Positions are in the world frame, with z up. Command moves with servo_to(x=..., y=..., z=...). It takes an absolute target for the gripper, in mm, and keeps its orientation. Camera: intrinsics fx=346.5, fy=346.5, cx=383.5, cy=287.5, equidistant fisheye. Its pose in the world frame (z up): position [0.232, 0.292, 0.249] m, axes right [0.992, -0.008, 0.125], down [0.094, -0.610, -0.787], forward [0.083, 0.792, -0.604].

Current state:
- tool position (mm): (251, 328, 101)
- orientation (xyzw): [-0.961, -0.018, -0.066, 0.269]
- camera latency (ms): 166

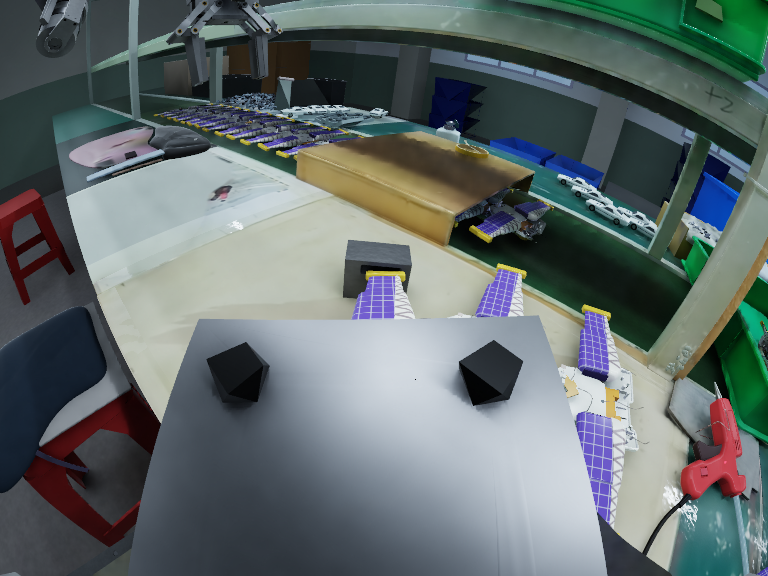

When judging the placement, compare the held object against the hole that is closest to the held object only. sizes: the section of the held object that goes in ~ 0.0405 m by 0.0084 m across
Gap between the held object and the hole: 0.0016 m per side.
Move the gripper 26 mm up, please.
servo_to(x=251, y=328, z=127)
